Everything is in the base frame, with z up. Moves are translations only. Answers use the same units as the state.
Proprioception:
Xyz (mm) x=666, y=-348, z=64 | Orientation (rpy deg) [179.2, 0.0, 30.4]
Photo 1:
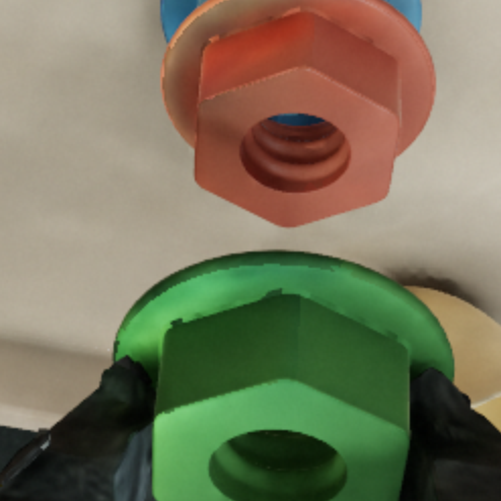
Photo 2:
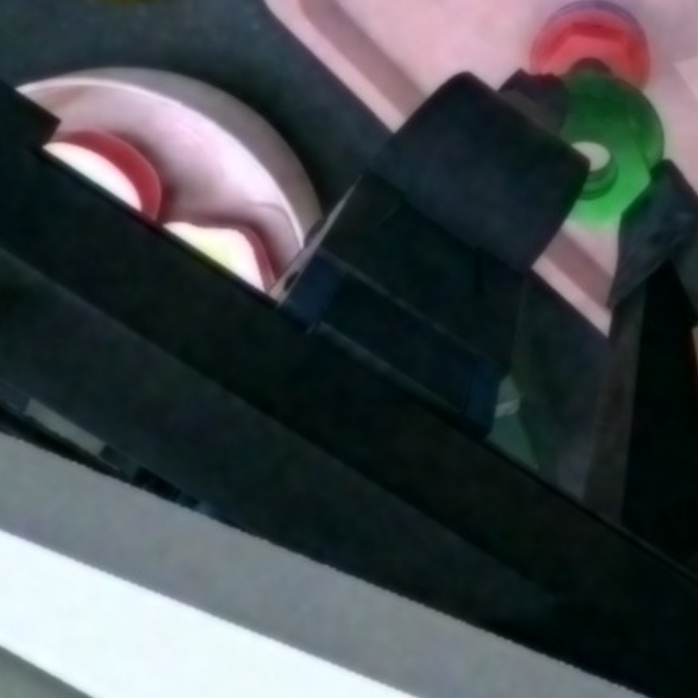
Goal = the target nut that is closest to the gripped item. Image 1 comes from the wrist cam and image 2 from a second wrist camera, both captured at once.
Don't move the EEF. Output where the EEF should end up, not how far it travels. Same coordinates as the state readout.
x=666, y=-348, z=64
